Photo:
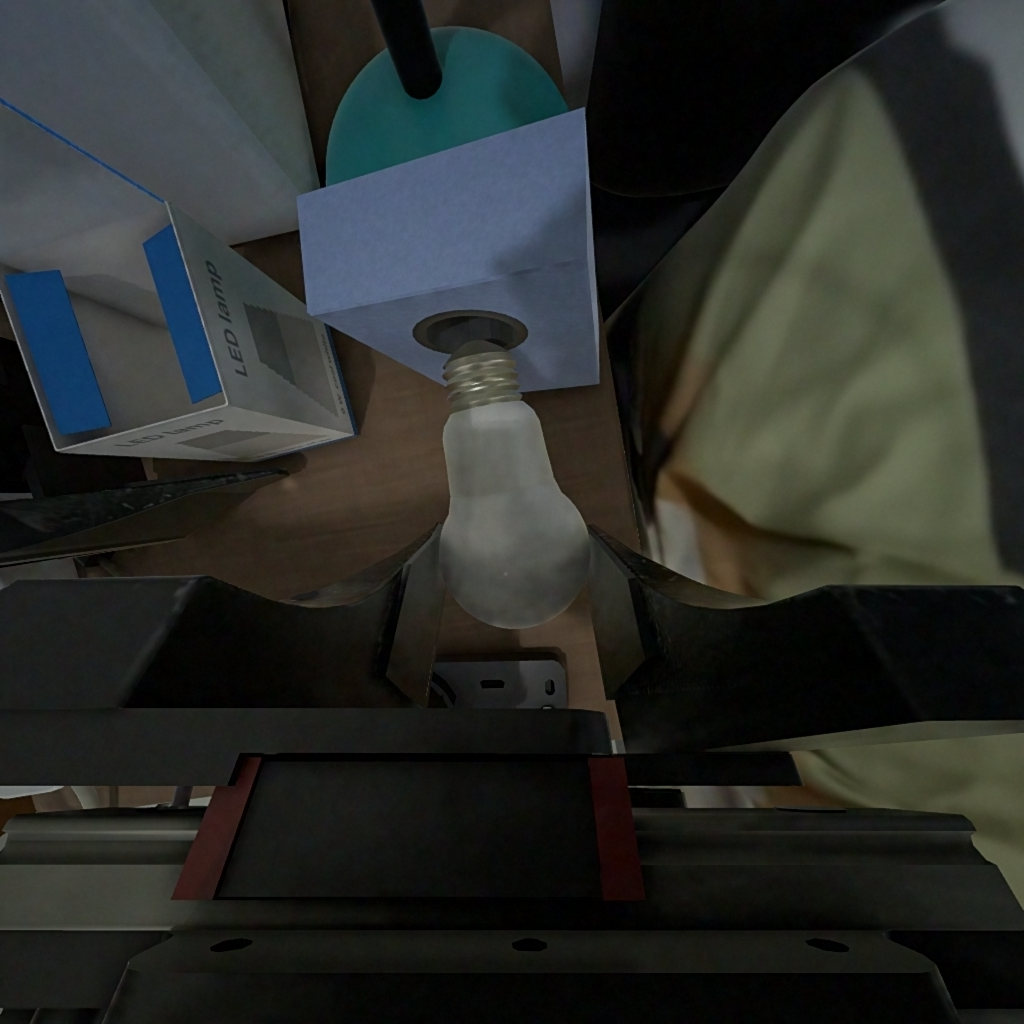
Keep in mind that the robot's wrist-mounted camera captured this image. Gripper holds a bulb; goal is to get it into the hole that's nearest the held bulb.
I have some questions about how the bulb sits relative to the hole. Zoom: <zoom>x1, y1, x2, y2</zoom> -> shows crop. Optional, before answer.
<zoom>250, 270, 660, 680</zoom>
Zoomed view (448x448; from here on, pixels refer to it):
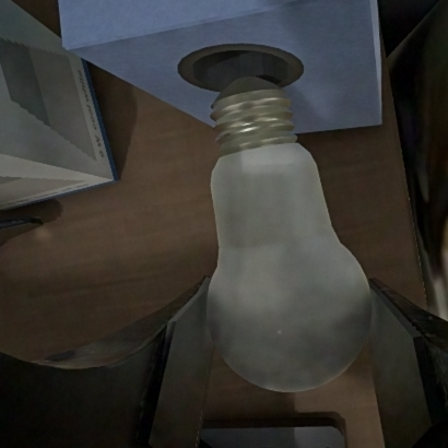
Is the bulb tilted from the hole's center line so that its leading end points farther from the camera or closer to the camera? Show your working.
If it were straight, the bulb would be seen about 70° from end-on
It's seen about 76° from end-on
Its tail end leans 76 - 70 = 6° farther from the camera, so its leading end points closer to the camera
=> closer
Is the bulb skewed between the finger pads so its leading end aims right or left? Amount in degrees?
left, 11 degrees
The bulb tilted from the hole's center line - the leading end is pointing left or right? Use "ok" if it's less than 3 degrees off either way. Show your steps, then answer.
Leading end at (245, 80)
50 mm back along its center line: (275, 237)
If it were straight, that would be at (253, 241)
The difference has a component of 23.1 px right
At about 3.02 px/mm, that's 23.1 / 3.02 = 7.6 mm
Its tail end leans asin(7.6 / 50) = 9° that way, so its leading end points left
=> left
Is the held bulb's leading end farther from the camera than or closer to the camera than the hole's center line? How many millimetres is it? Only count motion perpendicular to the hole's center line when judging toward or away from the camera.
farther, 1.6 mm
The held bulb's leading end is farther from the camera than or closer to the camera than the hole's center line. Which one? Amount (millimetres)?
farther, 1.6 mm
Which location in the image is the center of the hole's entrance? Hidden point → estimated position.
(241, 72)
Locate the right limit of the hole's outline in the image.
(291, 72)
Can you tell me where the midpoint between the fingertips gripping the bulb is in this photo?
(289, 275)
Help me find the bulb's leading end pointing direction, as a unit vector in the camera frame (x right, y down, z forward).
[-0.18, -0.96, -0.21]
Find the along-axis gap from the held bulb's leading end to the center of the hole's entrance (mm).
1.8 mm
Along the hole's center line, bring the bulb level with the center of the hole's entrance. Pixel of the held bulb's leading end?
(244, 74)
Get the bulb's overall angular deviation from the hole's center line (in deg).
11 degrees
